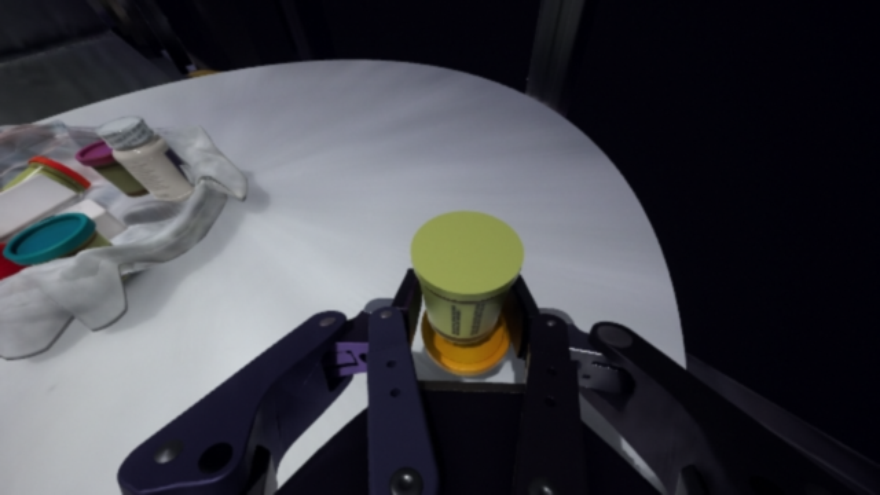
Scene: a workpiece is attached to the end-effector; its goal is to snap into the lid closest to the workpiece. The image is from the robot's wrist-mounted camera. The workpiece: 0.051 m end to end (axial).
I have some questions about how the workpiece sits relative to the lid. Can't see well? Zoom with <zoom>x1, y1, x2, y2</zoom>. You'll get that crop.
<zoom>360, 200, 570, 410</zoom>
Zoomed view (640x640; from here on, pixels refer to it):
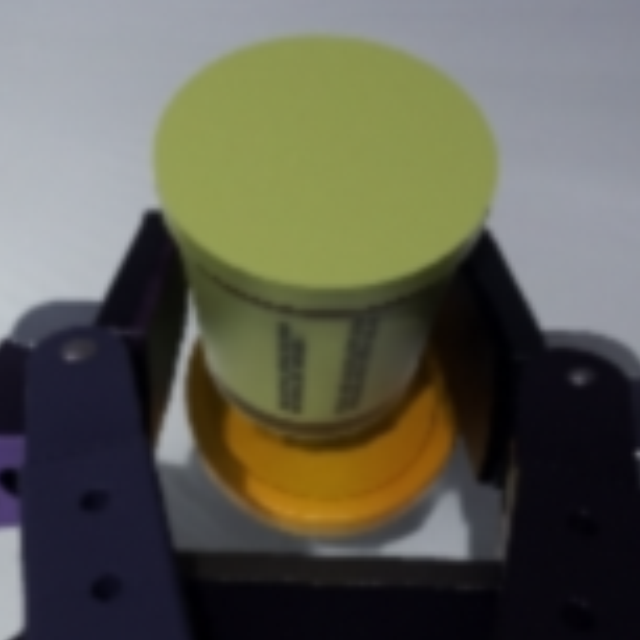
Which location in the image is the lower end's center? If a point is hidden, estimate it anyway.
[309, 341]
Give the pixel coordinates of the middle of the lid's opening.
[321, 379]
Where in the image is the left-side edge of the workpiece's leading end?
[205, 334]
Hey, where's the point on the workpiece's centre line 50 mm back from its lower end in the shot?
[320, 151]
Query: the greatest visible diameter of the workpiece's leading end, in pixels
211 px
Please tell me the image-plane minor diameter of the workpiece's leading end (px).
186 px
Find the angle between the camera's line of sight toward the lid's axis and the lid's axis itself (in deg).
26.0 deg
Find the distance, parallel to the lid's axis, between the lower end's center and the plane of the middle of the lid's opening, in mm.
8 mm
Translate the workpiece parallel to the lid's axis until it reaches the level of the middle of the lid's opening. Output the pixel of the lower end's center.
[309, 362]
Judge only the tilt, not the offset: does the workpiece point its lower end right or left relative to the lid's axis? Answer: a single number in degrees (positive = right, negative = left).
-0.9
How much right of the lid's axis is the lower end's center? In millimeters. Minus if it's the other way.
-2
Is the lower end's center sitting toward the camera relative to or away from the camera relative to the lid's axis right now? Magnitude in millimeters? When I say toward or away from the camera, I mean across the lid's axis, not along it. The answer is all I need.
away, 3 mm
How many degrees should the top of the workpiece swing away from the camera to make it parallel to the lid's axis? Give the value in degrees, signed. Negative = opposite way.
-1.9
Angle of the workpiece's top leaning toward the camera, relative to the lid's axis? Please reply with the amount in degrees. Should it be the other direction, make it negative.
-1.9
